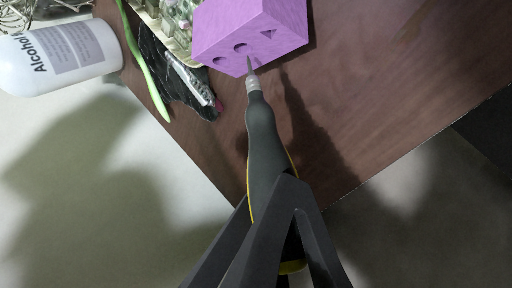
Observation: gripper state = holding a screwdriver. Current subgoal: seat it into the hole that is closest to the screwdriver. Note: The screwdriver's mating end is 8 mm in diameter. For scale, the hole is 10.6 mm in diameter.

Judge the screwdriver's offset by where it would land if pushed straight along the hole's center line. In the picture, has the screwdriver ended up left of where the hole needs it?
No
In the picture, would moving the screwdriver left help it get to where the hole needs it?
Yes
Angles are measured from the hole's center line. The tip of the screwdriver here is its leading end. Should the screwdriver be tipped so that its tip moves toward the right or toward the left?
Its tip should move toward the right.
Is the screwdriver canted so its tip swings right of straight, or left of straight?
Left
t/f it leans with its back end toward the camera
true
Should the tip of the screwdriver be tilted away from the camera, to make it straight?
No
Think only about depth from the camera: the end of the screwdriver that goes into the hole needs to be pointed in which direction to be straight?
Toward the camera
